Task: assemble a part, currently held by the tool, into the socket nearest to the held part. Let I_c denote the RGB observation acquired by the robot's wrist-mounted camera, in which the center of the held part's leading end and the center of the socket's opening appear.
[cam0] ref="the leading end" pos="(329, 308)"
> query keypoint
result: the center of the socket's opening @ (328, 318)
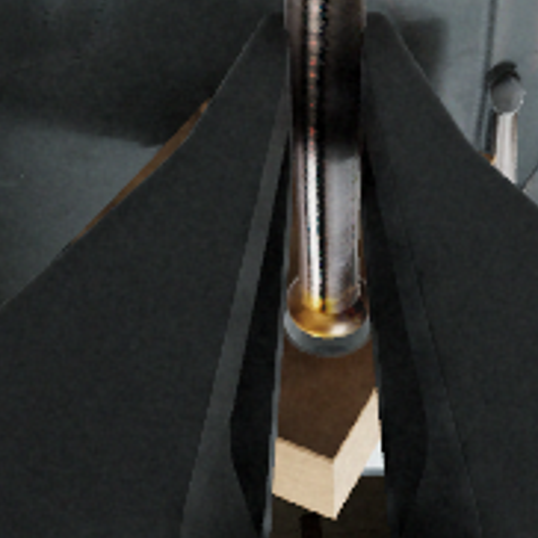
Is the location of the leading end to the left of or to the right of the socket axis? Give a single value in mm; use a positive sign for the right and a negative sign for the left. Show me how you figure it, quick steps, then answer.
Leading end at (329, 308), socket at (328, 318)
Gap along the axis ≈ 6.0 mm
Pushed straight in, it lands at (329, 325)
Its miss has a component of 1.2 px to the right
Scale that way ≈ 6.05 px/mm
Offset = 1.2 / 6.05 = 0.2 mm
Answer: 0.2

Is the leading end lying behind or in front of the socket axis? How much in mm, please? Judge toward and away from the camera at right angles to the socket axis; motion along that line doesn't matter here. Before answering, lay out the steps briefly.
Leading end at (329, 308), socket at (328, 318)
Gap along the axis ≈ 6.0 mm
Pushed straight in, it lands at (329, 325)
Its miss has a component of 7.1 px toward the viewer
Scale that way ≈ 4.72 px/mm
Offset = 7.1 / 4.72 = 1.5 mm
Answer: in front, 1.5 mm
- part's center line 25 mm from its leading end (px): (328, 219)
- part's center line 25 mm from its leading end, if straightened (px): (328, 221)
